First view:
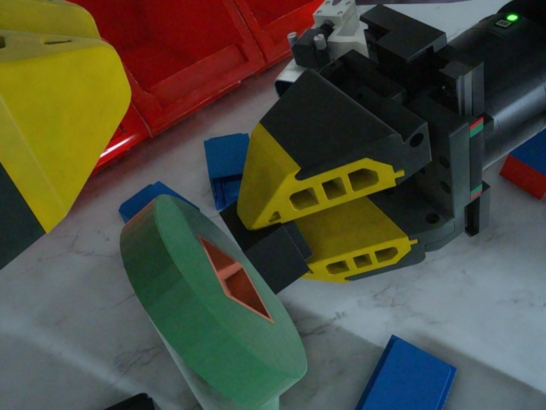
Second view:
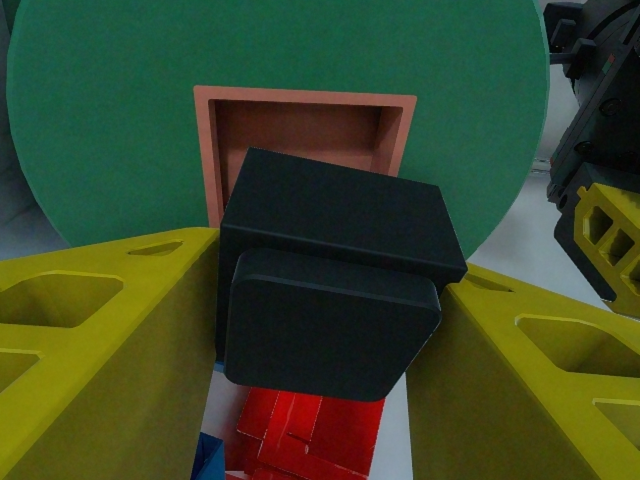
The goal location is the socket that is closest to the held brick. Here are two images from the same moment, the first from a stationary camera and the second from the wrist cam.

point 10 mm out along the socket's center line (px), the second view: [309, 217]
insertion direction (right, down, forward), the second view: [-0.14, -0.64, 0.75]
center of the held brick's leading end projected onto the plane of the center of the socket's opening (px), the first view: [228, 269]
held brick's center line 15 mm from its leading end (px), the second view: [322, 301]
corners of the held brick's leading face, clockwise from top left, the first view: [218, 212], [249, 253], [275, 295], [243, 253]
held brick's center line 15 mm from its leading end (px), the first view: [274, 234]
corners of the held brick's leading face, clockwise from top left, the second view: [248, 145], [440, 185], [379, 303], [235, 279]
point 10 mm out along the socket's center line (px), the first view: [252, 264]

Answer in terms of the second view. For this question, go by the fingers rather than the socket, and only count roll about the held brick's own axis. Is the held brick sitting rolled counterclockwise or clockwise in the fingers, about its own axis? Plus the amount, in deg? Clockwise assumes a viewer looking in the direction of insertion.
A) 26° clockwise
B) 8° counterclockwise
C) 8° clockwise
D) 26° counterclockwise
C

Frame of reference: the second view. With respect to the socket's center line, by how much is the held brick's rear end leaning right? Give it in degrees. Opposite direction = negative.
-10

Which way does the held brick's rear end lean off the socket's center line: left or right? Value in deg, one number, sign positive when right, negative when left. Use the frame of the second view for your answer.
-10

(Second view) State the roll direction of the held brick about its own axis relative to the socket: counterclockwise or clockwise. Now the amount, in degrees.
7° clockwise
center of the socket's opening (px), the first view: [235, 278]
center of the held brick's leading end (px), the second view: [325, 238]

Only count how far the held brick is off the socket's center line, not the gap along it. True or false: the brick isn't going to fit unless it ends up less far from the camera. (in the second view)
True

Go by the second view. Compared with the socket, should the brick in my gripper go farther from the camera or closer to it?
It should go closer to the camera.

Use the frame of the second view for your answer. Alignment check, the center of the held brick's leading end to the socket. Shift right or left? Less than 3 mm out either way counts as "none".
none
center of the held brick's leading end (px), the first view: [246, 253]
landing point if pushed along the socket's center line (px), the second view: [317, 205]
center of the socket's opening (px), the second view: [303, 187]

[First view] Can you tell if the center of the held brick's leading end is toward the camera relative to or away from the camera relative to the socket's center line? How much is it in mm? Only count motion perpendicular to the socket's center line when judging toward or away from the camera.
0.4 mm away

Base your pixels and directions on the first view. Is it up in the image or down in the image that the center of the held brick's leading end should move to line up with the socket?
down

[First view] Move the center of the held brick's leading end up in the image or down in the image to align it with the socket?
down
